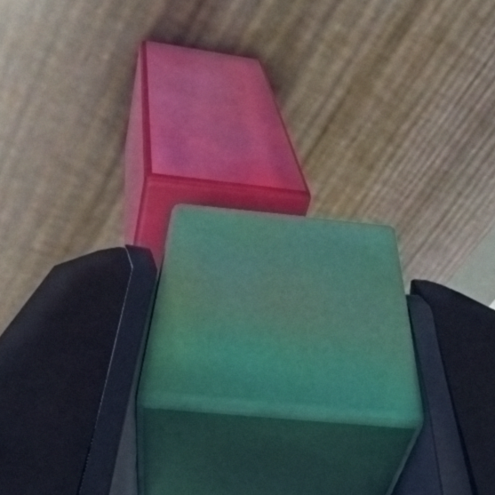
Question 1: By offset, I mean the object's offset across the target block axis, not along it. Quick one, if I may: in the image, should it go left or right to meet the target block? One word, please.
left

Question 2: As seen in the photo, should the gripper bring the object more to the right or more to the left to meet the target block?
It should bring it more to the left.

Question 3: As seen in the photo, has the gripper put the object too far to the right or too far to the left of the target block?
It has put it too far to the right.

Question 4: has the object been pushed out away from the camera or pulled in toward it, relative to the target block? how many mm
pulled in toward the camera, 11 mm

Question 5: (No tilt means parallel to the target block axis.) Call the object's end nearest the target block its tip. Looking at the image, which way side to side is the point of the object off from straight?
Right

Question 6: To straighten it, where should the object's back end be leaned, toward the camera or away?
It should be leaned toward the camera.

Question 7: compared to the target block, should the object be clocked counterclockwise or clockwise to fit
clockwise

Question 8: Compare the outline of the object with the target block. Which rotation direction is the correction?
Clockwise

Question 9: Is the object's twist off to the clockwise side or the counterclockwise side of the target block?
counterclockwise
